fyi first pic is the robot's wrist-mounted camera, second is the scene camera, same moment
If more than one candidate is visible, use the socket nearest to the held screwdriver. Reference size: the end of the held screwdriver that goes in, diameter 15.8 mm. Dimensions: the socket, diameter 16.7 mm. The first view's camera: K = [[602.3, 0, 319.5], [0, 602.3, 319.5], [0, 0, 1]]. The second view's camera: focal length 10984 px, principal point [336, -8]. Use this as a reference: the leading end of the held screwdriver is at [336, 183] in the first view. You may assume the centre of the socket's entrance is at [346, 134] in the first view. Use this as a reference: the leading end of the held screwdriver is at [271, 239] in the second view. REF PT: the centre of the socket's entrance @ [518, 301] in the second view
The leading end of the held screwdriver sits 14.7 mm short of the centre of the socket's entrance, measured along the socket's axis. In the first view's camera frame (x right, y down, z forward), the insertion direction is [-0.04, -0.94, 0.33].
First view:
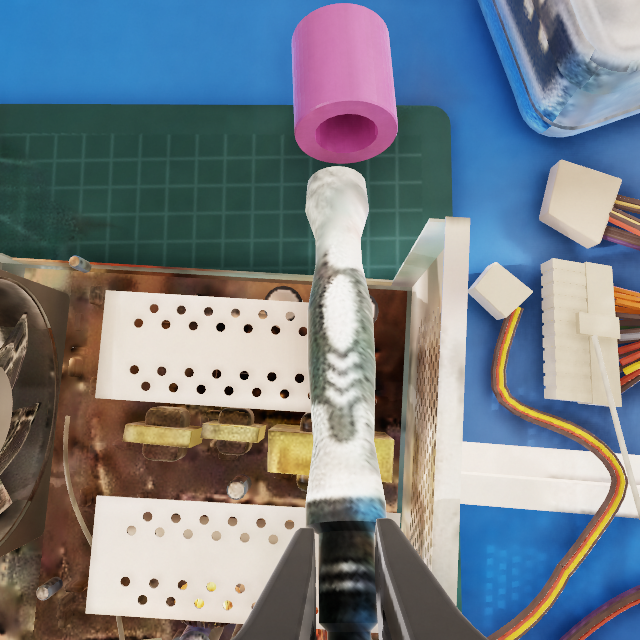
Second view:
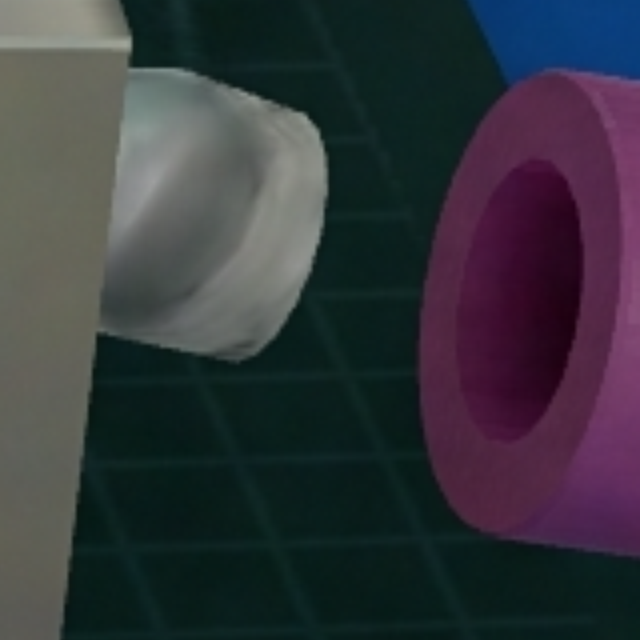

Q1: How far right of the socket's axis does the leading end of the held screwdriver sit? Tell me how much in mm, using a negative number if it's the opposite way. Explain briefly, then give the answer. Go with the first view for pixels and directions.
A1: Leading end at [336, 183], socket at [346, 134]
Gap along the axis ≈ 14.7 mm
Pushed straight in, it lands at [333, 135]
Its miss has a component of 12.7 px left
Scale that way ≈ 3.78 px/mm
Offset = 12.7 / 3.78 = 3.4 mm
Answer: -3.4
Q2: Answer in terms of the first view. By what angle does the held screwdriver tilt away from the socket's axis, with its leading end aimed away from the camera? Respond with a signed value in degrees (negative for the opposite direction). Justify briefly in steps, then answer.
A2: If it were straight, the held screwdriver would be seen about 58° from end-on
It's seen about 51° from end-on
Its tail end leans 58 - 51 = 7° closer to the camera, so its leading end points farther from the camera
Answer: 7
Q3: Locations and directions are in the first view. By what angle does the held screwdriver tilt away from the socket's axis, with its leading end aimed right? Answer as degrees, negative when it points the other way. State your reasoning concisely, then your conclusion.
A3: Leading end at [336, 183]
50 mm back along its center line: [340, 364]
If it were straight, that would be at [347, 372]
The difference has a component of 5.8 px left
At about 4.44 px/mm, that's 5.8 / 4.44 = 1.3 mm
Its tail end leans asin(1.3 / 50) = 1° that way, so its leading end points right
Answer: 1
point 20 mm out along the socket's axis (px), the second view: [204, 255]
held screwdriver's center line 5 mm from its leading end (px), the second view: [195, 217]
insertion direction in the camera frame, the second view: [0.91, 0.14, 0.40]
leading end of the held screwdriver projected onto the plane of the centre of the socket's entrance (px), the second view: [500, 273]
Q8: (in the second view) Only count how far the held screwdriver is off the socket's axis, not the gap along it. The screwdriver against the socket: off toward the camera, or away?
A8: away
